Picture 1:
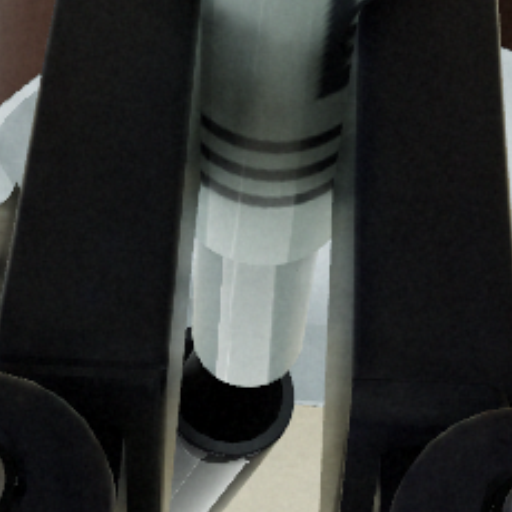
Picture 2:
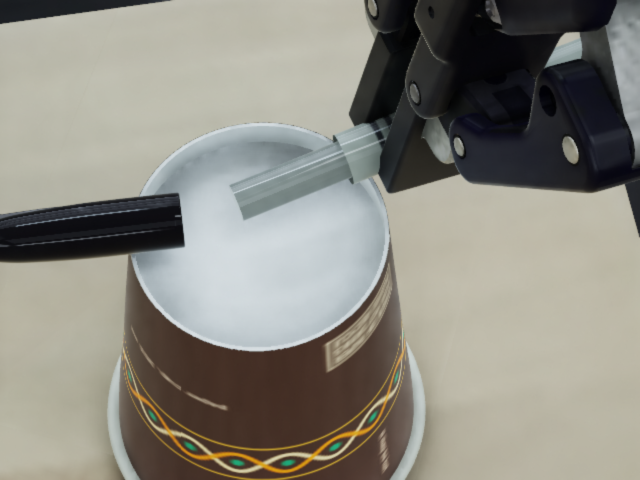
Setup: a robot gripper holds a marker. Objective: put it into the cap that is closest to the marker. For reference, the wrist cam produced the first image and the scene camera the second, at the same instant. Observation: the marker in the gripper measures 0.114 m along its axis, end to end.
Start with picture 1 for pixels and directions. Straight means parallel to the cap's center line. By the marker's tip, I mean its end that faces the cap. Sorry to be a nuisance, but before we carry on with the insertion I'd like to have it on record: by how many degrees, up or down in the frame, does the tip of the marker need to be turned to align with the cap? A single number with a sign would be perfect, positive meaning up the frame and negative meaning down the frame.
-4°

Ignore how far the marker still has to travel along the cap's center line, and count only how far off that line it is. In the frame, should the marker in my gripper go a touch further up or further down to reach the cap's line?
up

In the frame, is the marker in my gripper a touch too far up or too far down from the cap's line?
down

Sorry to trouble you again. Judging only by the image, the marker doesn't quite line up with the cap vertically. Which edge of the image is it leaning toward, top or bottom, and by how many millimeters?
Bottom, 1.4 mm

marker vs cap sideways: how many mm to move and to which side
2.0 mm, right

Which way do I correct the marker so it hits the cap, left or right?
right

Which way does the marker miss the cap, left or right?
left

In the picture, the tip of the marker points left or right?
right
